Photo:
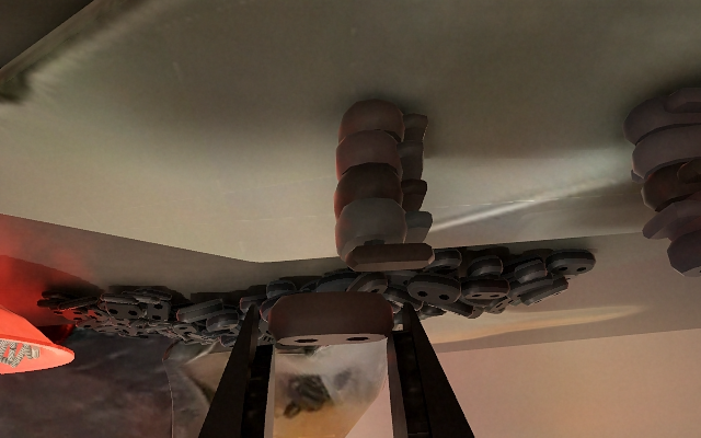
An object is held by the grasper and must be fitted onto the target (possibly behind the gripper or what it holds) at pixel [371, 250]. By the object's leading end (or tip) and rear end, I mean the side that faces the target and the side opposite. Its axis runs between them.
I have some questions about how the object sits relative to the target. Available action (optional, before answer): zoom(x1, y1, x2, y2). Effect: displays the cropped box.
zoom(220, 118, 540, 438)
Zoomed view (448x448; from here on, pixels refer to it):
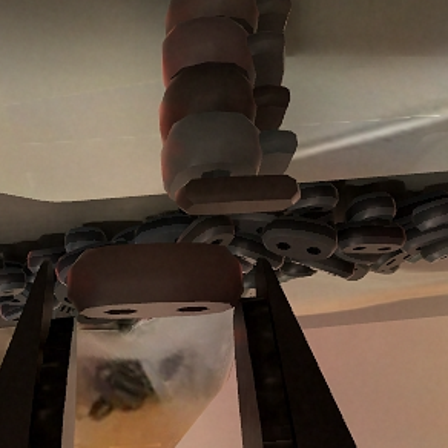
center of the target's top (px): (212, 185)
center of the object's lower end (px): (155, 254)
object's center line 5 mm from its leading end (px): (156, 292)
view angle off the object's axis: 77 degrees
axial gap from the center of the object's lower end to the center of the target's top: 10.5 mm
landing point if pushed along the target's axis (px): (150, 176)
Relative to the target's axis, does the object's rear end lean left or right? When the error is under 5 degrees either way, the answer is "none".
none
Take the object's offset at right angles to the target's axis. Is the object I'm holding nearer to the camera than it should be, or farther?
It's nearer than it should be.
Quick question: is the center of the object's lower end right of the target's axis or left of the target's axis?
left
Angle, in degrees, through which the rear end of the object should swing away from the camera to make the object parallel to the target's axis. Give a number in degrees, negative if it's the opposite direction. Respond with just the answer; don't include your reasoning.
0
